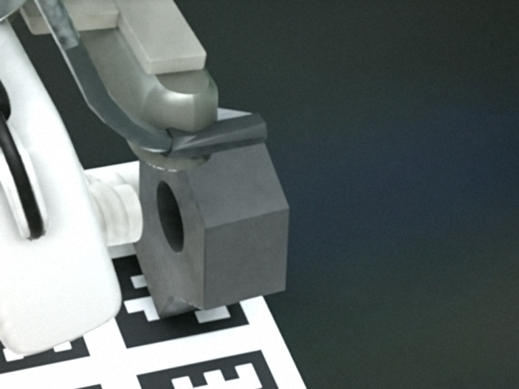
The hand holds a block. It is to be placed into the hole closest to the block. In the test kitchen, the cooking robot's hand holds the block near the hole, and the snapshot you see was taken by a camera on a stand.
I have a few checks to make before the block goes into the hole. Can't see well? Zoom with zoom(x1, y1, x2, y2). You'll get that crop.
zoom(80, 100, 260, 280)
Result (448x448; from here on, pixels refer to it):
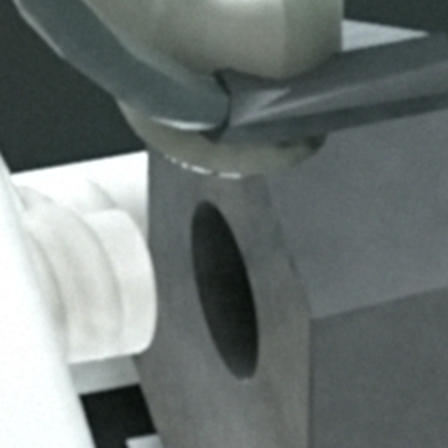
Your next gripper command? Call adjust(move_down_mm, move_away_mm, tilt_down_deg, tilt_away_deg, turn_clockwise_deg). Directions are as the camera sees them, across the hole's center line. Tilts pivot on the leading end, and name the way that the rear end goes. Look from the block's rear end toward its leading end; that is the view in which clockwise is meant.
adjust(4.5, 0.2, 4, 4, 0)
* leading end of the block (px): (130, 280)
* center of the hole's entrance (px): (224, 291)
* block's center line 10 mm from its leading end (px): (63, 290)
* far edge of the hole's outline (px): (198, 297)
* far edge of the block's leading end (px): (106, 285)
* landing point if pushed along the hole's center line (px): (217, 259)
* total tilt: 6°
